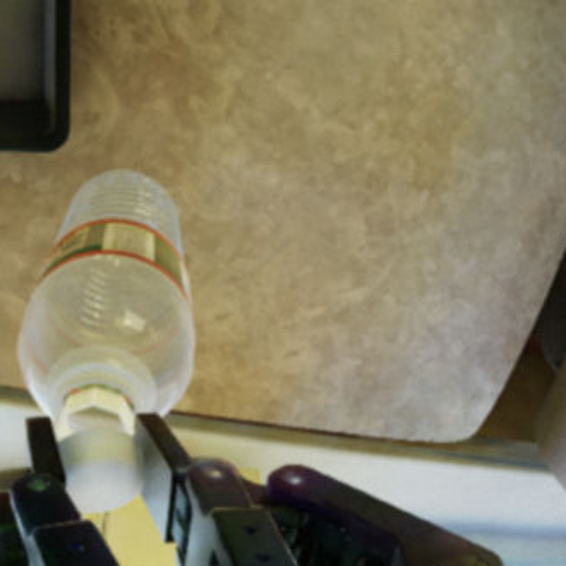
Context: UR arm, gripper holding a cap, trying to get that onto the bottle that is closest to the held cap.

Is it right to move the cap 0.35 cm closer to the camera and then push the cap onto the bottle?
Not yet. Swing the cap's tail end 14° left and 11° closer to the camera, pivoting on its leading end. Then make that move, and guide it straight on.
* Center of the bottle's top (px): (95, 433)
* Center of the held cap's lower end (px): (93, 458)
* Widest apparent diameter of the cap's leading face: 97 px
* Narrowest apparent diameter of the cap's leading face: 56 px
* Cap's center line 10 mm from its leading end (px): (98, 487)
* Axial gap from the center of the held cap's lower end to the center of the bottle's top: 0.73 cm
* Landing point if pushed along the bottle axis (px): (95, 442)
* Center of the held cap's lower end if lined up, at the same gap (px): (92, 449)
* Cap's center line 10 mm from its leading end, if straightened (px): (90, 482)
